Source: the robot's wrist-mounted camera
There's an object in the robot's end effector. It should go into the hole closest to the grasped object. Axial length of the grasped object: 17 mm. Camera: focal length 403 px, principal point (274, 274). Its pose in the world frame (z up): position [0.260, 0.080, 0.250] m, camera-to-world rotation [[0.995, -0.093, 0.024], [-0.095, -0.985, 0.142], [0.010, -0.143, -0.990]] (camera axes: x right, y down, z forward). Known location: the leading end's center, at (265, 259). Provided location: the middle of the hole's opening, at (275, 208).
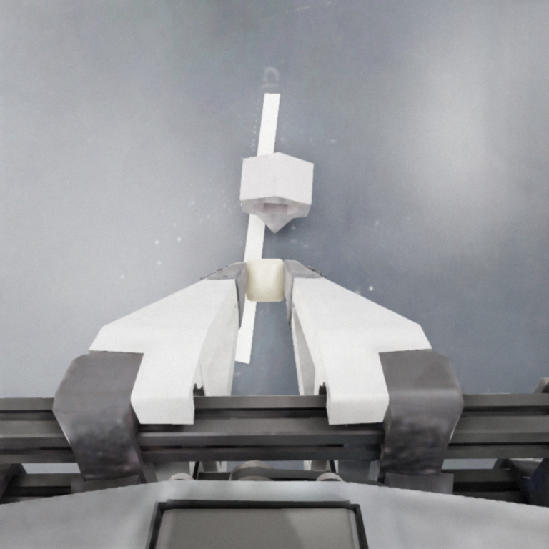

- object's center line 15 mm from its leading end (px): (265, 295)
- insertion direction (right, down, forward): [0.07, -0.99, 0.14]
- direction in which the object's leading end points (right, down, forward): [-0.01, -0.98, 0.20]
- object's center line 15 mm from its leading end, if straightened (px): (262, 295)
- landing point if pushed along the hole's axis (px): (268, 208)
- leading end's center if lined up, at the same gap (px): (271, 260)
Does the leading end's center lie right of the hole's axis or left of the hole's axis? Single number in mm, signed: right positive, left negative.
-2.7
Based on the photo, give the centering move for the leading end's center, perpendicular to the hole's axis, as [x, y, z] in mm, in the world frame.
[2.7, -0.4, 0.3]
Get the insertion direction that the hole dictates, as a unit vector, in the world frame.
[0.16, 0.99, 0.00]
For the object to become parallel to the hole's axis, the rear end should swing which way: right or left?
left
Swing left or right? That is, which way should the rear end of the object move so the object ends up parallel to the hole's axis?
left
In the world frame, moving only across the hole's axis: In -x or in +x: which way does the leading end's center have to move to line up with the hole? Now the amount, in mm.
+x, 2.7 mm
